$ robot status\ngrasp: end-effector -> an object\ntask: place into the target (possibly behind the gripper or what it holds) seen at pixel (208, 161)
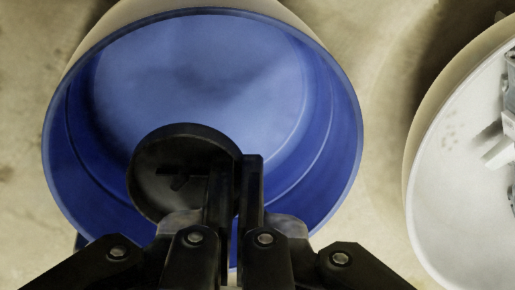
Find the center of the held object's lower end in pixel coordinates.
(189, 172)
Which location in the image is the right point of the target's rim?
(357, 146)
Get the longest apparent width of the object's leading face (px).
118 px
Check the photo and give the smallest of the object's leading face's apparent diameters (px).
96 px
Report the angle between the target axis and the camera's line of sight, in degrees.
35°
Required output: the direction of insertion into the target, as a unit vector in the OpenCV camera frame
[-0.14, -0.54, 0.83]
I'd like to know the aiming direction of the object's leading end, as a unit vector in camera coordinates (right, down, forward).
[0.01, -0.52, 0.85]
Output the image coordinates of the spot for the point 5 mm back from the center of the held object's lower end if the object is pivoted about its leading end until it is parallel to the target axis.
(190, 181)
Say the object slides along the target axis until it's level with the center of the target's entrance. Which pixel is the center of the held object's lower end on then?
(188, 161)
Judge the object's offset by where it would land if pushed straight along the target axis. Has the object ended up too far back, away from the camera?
No
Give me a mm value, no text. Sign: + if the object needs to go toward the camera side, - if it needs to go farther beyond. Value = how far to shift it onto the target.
-0.8
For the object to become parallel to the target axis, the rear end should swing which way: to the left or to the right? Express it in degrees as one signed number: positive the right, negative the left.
8
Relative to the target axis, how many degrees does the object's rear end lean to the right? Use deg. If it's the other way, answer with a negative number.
-8
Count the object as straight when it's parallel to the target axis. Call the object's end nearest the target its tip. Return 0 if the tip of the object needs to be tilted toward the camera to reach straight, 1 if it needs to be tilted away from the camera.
0
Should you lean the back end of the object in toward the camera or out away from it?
away
